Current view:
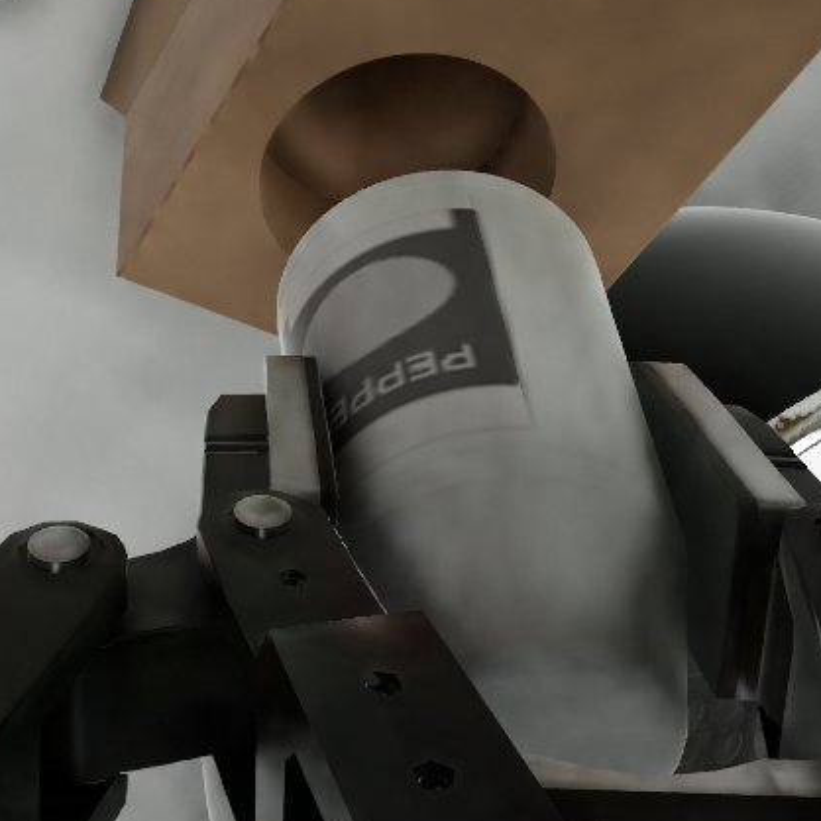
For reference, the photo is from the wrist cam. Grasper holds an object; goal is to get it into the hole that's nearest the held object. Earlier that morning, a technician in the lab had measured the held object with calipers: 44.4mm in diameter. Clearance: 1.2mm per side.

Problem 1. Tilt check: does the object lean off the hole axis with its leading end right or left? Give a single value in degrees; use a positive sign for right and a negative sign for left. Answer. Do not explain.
0.4
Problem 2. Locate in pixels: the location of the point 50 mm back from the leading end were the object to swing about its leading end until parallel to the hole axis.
[509, 609]
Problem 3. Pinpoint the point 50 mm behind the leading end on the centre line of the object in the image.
[500, 585]
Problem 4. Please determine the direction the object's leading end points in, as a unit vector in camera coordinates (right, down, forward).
[0.04, -0.51, 0.86]
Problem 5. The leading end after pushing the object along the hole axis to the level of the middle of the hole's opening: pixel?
[406, 181]
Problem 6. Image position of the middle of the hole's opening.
[406, 181]
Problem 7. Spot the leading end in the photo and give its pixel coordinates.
[435, 305]
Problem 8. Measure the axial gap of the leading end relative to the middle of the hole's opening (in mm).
29 mm
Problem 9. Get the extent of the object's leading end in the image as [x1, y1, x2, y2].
[277, 169, 597, 425]
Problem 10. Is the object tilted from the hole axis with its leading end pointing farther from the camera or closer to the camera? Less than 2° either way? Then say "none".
Farther
